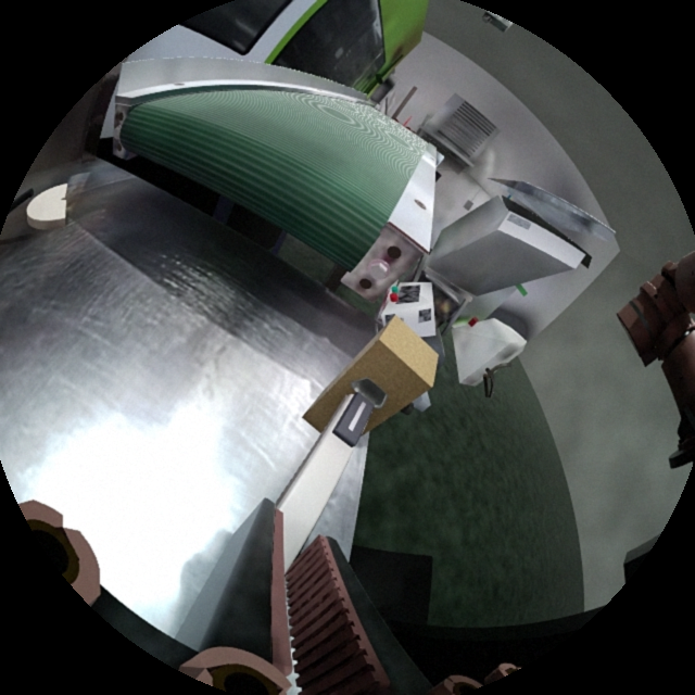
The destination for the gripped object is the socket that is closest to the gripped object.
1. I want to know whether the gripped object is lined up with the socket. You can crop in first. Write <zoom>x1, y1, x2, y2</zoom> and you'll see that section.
<zoom>290, 360, 460, 530</zoom>
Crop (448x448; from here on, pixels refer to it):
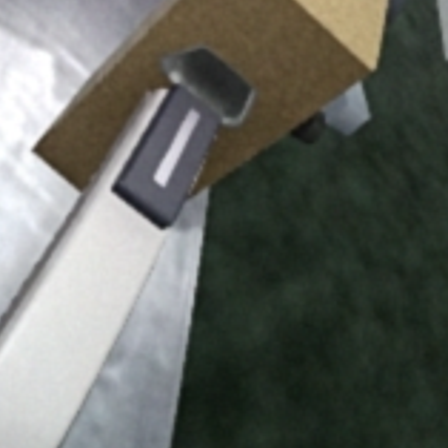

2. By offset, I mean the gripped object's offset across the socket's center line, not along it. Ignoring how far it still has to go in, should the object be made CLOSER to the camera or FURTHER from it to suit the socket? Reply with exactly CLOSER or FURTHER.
CLOSER

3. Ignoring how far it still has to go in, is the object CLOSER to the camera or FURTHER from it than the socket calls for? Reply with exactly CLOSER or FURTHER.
FURTHER

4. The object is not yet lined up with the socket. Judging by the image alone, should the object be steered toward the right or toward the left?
Toward the right

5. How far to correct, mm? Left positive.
-1.6 mm
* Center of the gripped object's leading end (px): [187, 109]
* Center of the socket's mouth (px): [211, 84]
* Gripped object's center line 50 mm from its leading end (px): [71, 317]
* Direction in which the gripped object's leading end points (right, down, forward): [0.37, -0.46, 0.80]
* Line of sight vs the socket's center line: 41 degrees
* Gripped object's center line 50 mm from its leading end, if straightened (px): [67, 312]
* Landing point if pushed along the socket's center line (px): [194, 97]
